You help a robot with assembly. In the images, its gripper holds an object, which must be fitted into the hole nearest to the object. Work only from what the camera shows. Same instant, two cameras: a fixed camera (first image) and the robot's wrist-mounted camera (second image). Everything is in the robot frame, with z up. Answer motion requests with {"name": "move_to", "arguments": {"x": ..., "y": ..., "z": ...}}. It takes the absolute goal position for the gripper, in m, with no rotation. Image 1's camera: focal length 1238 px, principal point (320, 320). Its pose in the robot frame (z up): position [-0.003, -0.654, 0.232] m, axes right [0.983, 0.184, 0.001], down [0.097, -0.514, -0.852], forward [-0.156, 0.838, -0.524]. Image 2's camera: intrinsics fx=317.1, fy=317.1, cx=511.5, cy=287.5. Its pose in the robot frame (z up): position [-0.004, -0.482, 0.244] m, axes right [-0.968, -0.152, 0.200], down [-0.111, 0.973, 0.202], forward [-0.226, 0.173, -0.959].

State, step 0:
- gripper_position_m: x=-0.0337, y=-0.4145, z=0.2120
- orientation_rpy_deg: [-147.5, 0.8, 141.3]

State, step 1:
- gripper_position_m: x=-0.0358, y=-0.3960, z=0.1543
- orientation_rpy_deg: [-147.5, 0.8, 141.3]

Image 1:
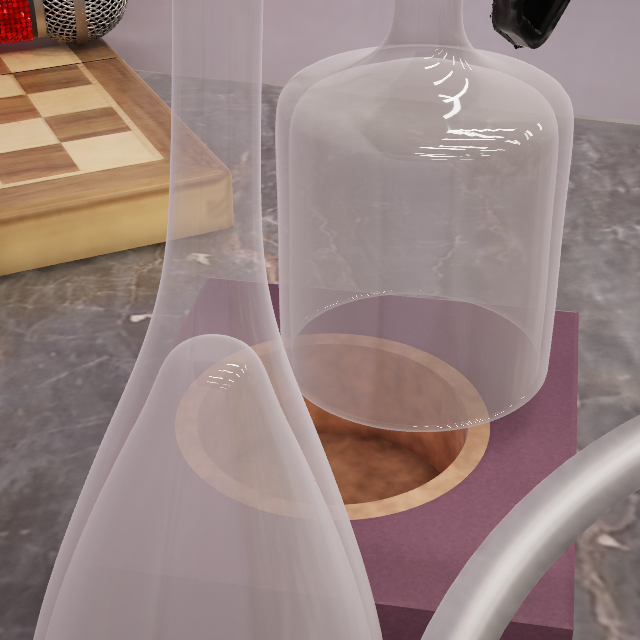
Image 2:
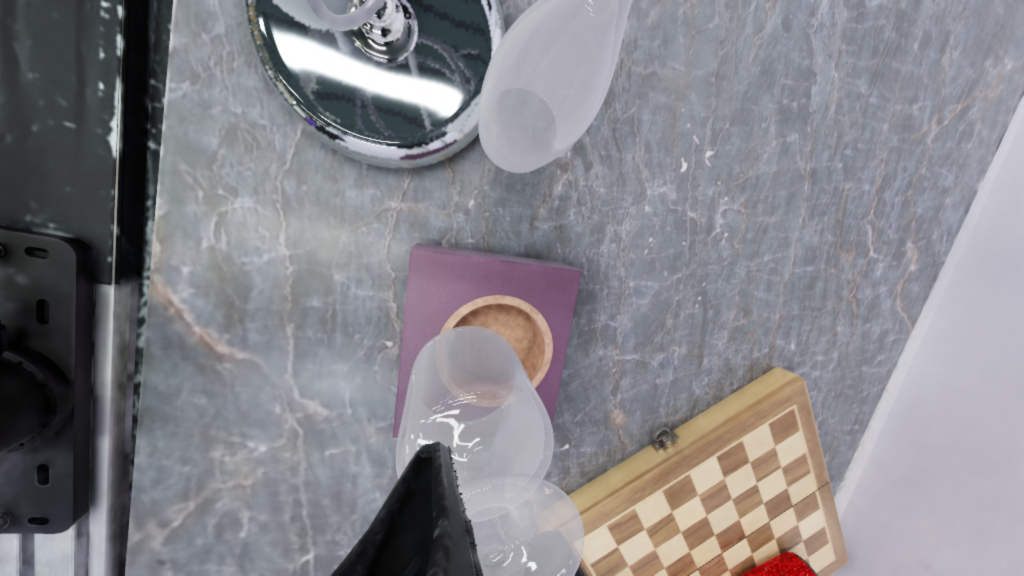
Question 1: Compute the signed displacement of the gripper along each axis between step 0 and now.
x=-0.0021, y=0.0185, z=-0.0577

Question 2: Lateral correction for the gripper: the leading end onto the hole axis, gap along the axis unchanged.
{"name": "move_to", "arguments": {"x": -0.0549, "y": -0.4074, "z": 0.1543}}
